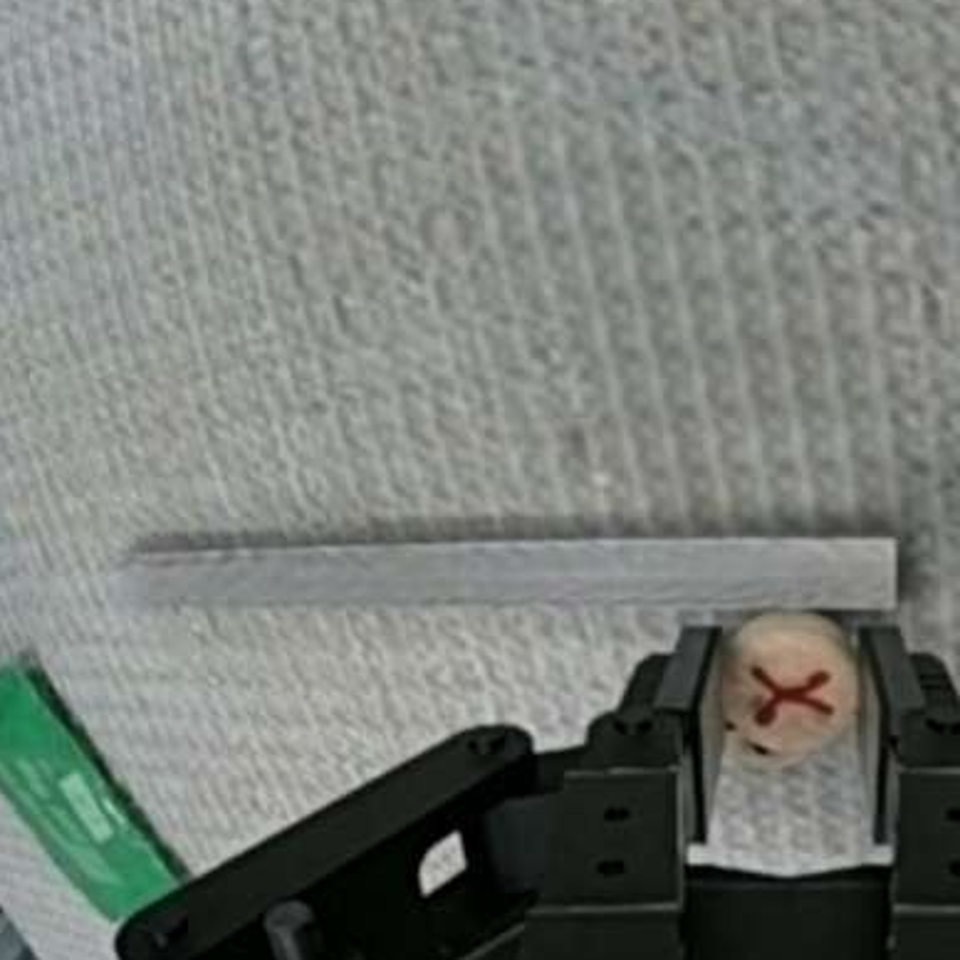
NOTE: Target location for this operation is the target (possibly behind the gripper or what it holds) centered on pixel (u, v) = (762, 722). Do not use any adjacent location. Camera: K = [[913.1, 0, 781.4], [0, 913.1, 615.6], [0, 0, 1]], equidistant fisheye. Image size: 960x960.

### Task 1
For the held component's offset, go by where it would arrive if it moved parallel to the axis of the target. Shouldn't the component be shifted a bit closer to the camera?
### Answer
No
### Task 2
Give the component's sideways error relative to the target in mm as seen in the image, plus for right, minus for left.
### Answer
+2.7 mm
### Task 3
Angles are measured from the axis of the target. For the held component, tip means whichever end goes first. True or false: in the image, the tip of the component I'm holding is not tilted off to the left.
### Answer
False
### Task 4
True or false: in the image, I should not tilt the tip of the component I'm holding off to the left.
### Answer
True
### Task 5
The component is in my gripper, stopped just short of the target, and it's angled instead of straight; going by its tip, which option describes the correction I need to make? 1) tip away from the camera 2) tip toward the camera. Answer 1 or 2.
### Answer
2
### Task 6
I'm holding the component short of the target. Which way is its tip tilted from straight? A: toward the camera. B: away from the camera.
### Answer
B
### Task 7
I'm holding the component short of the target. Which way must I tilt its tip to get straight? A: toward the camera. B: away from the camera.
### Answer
A
